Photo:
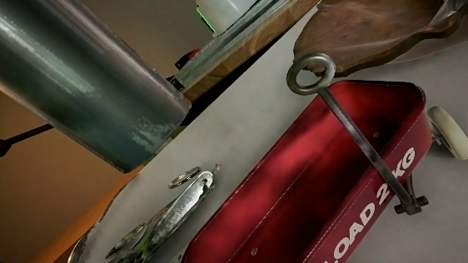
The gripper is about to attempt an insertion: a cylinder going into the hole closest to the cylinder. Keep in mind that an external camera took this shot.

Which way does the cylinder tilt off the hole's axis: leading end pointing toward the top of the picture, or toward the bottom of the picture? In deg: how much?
0 deg
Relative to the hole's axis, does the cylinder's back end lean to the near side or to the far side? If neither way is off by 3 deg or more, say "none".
none
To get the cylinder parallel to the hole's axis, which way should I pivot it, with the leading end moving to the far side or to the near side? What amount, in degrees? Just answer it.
0 deg
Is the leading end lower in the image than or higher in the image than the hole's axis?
Lower
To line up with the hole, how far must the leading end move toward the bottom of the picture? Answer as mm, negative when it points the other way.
-15
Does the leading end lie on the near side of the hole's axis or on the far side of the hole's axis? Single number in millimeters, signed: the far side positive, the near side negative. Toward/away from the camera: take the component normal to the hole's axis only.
26
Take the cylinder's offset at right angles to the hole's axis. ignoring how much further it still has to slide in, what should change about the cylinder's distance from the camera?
make it closer
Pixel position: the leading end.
(159, 136)
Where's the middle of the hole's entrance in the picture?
(285, 183)
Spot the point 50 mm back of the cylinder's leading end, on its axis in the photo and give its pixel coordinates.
(14, 21)
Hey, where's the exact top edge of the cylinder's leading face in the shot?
(191, 102)
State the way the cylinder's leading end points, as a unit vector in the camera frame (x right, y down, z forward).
[0.64, 0.67, 0.38]
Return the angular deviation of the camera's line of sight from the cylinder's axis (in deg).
81 deg
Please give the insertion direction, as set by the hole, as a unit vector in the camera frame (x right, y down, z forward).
[0.64, 0.66, 0.39]
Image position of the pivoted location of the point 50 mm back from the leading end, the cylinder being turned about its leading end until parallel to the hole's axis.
(12, 22)
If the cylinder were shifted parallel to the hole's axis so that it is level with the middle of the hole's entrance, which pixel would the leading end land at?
(231, 192)
